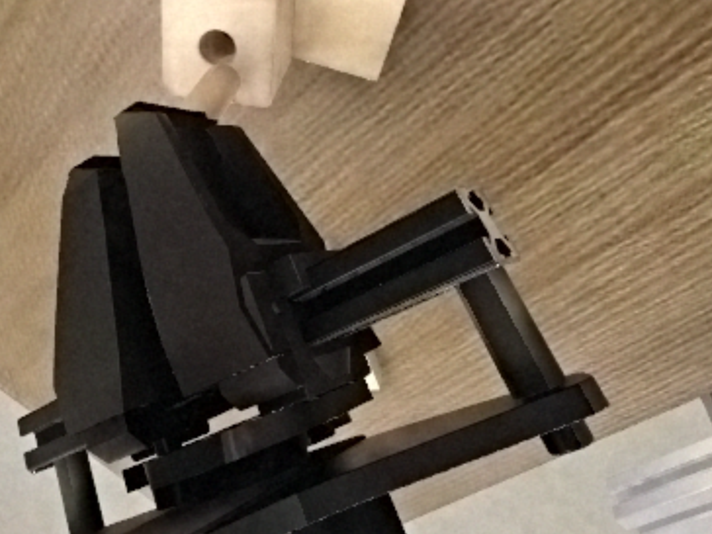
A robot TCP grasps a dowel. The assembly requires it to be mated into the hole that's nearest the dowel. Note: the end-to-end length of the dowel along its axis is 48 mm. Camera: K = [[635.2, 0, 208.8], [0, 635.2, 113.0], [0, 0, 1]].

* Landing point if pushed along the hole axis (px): (225,76)
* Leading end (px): (223,80)
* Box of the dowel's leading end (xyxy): [205, 62, 241, 97]
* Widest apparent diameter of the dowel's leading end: 37 px
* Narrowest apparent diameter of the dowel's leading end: 33 px
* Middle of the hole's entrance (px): (216,48)

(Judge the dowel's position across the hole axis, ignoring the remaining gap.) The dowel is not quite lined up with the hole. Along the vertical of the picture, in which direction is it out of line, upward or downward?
Downward

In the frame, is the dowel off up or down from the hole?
down
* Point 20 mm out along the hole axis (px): (191,81)

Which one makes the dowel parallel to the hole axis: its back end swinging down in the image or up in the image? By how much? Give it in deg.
Down, 1°
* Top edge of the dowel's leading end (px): (223,63)
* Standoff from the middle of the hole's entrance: 2 mm

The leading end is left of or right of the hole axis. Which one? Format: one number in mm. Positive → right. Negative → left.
+2
